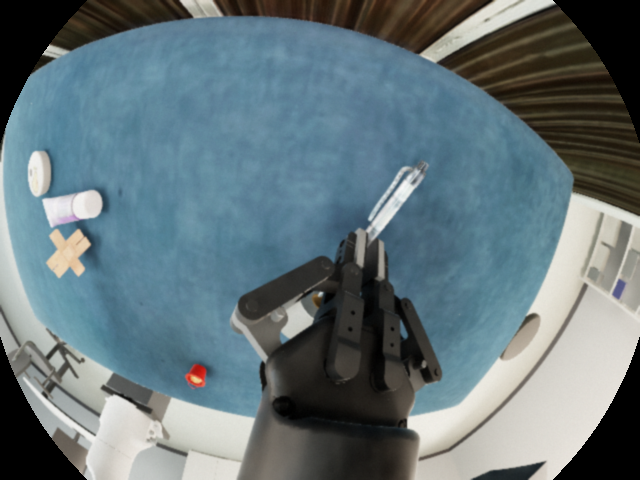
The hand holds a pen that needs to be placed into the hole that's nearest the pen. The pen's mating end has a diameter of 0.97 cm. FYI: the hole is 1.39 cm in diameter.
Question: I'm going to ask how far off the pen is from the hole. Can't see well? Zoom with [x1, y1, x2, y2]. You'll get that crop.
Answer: [270, 240, 370, 340]
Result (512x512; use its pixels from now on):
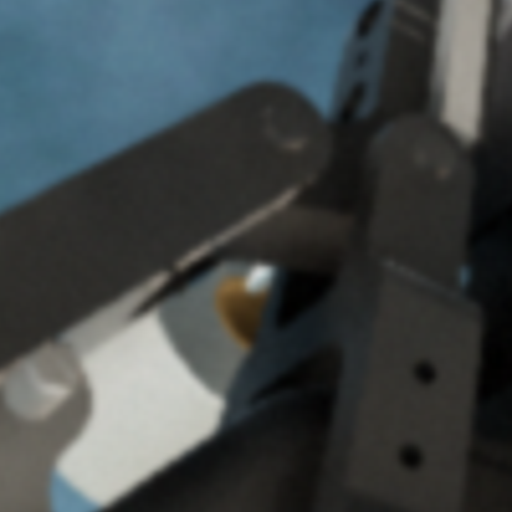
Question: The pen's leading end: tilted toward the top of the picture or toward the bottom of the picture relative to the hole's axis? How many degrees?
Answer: Unclear from this view: probably between 2.0° down and 32.0° down. I'd look again from closer, or from another side.
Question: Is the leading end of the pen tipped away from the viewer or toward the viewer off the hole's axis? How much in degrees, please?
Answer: Can't tell exactly from this view: somewhere between 24.0° toward and 6.0° away. I'd look again from closer, or from another side.
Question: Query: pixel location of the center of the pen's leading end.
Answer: (253, 286)
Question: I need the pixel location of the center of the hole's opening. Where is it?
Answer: (252, 315)
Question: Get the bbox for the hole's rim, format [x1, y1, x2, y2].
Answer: [221, 282, 282, 348]
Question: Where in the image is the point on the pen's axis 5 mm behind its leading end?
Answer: (267, 270)
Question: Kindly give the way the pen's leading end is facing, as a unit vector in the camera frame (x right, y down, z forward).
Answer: [-0.49, 0.72, 0.49]
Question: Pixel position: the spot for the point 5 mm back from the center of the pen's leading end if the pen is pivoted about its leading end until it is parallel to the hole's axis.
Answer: (271, 272)
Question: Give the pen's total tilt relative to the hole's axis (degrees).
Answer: 7.9°
